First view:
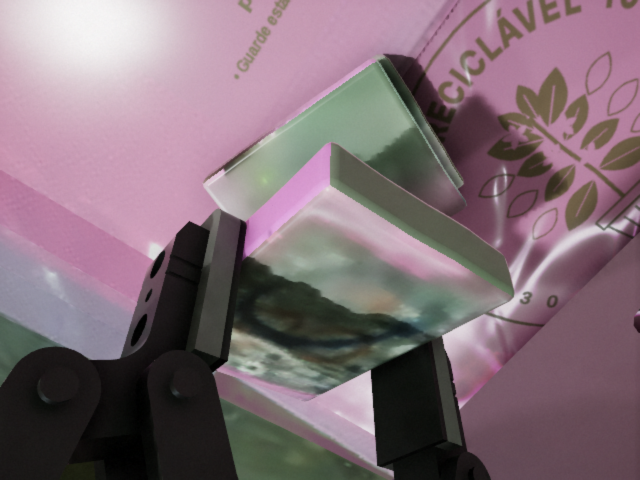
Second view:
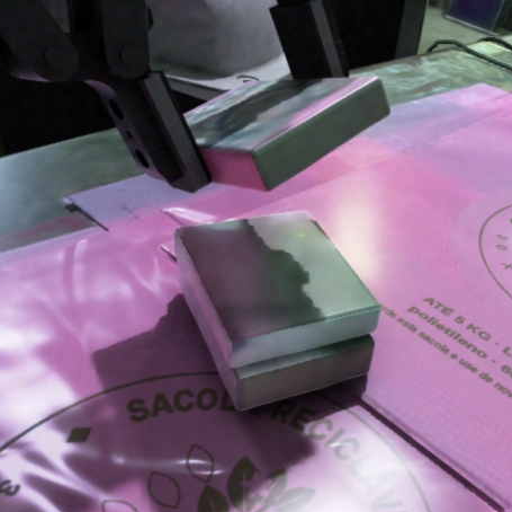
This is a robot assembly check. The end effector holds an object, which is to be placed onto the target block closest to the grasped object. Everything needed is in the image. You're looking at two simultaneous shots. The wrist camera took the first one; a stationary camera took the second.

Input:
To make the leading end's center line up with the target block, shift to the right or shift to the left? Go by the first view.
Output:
Right

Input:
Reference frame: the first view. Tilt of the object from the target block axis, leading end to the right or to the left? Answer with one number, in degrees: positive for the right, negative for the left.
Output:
+3

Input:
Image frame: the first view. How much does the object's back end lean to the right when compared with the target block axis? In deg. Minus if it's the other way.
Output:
-3

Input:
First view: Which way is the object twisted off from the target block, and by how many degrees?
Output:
Counterclockwise, 16°

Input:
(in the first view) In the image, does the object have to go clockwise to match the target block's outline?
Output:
Yes.

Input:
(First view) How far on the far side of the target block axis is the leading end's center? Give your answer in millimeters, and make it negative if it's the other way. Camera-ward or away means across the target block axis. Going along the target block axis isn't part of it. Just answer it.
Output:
+8.6

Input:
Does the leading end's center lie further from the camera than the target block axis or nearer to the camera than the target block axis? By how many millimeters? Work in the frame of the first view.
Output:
Further, 8.6 mm

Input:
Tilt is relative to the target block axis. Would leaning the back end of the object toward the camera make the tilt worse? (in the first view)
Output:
No

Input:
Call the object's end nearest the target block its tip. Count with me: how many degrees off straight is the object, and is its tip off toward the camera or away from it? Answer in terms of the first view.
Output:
28 degrees, toward the camera.
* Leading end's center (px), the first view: [316, 280]
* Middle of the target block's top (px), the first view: [334, 196]
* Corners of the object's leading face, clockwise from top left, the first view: [155, 304], [329, 133], [508, 251], [308, 364]
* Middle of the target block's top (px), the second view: [275, 264]
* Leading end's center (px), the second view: [264, 145]
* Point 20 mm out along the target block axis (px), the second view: [279, 222]
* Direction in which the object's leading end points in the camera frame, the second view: [0.28, 0.81, 0.51]
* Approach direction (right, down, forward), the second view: [-0.19, 0.79, 0.58]
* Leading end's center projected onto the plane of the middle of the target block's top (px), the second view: [257, 252]
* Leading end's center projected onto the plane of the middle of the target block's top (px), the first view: [317, 219]

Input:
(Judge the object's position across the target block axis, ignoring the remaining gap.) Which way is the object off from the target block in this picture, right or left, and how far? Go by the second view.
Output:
Left, 7.5 mm

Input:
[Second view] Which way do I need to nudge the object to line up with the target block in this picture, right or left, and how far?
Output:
Right, 7.5 mm
